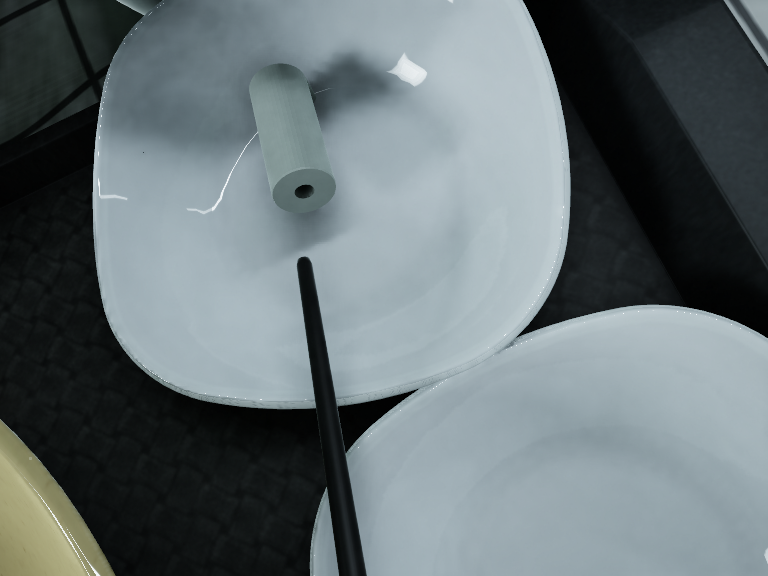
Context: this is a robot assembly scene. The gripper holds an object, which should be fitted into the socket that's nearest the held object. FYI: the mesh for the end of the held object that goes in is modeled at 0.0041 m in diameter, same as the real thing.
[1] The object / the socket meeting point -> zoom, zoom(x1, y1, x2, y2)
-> zoom(170, 160, 430, 420)
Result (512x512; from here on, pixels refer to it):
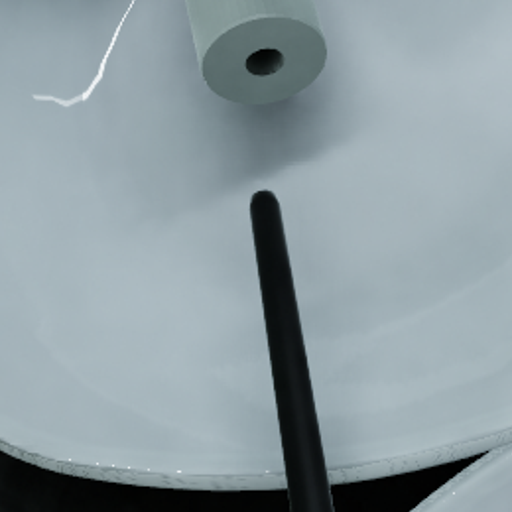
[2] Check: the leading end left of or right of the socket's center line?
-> Left
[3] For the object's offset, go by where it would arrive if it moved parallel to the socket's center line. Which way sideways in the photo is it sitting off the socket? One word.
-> left
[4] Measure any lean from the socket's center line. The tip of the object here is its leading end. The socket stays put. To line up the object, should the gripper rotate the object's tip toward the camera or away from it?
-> Rotate the tip 3° away from the camera.
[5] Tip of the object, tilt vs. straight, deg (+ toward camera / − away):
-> 3°
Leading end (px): [262, 194]
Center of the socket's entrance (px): [264, 62]
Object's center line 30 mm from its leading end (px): [297, 418]
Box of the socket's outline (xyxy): [245, 48, 284, 75]
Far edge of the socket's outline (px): [267, 75]
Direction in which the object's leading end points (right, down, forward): [-0.19, -0.85, 0.50]
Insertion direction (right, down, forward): [-0.24, -0.81, 0.53]
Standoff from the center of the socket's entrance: 20.7 mm
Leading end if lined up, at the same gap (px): [296, 187]
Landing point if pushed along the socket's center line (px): [233, 67]
